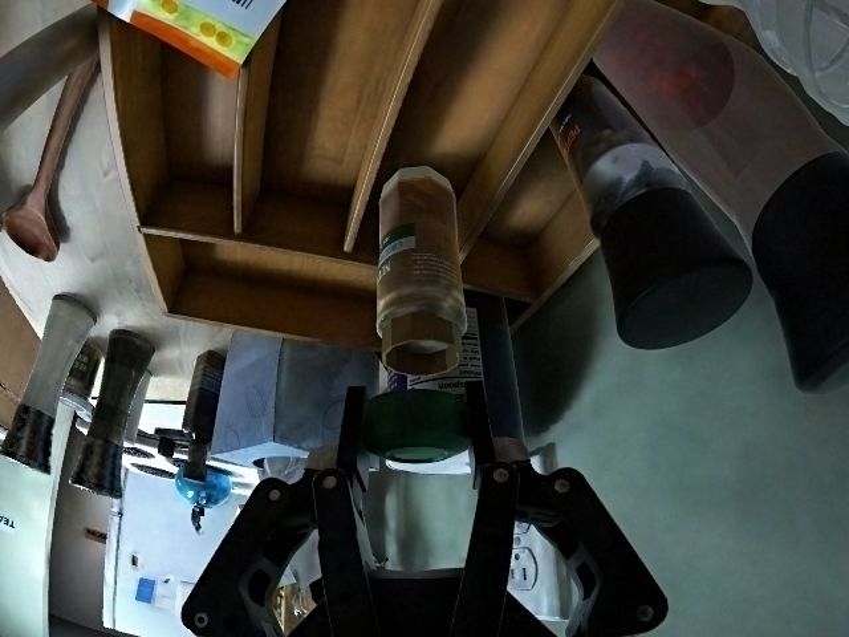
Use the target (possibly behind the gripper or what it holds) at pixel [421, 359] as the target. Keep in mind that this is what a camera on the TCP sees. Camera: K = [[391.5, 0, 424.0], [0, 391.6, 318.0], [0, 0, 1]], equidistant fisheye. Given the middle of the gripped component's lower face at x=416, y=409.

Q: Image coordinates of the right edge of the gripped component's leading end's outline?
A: x=469, y=408
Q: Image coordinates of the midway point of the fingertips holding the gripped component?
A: x=416, y=396
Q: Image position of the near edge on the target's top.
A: x=421, y=338
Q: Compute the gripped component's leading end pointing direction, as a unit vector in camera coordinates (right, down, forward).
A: [-0.02, -0.82, 0.57]
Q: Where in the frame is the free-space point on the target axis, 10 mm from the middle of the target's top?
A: x=422, y=380
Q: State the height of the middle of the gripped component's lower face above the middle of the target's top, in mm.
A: 25.3 mm
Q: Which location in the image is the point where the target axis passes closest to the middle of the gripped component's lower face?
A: x=423, y=415
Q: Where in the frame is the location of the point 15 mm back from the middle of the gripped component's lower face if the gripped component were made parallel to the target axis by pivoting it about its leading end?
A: x=417, y=447
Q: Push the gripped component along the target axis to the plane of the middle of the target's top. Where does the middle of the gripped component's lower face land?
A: x=415, y=352
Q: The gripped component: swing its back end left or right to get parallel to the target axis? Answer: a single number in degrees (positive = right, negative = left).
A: 0
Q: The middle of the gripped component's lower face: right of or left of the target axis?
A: left
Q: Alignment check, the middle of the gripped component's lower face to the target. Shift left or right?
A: right
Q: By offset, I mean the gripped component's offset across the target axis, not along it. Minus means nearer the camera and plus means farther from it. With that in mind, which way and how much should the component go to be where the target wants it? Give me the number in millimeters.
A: +6.8 mm
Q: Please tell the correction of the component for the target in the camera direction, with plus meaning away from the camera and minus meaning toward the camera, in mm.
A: +6.8 mm
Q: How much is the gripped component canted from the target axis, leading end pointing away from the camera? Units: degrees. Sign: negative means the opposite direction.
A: 1
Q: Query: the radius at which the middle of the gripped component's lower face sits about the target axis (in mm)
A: 7.3 mm
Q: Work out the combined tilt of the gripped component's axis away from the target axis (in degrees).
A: 1 degree
